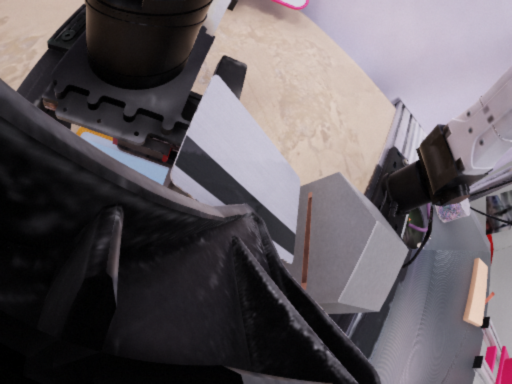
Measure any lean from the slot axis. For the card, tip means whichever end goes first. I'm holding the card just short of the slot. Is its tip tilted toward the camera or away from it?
Away from the camera.

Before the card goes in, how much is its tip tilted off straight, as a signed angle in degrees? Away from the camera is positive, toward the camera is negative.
+11.9°

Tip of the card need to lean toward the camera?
Yes

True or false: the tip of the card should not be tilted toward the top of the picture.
False

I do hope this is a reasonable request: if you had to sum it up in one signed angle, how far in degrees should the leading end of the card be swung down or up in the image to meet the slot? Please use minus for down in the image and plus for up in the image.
+8.5°

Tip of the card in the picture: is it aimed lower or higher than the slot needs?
lower

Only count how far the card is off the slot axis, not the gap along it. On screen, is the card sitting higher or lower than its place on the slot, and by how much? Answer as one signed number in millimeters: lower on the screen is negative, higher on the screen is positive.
+6.4 mm

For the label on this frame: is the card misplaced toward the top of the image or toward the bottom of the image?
Top

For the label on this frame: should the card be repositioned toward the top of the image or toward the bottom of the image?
Bottom

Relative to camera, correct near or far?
Far

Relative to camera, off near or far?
Near
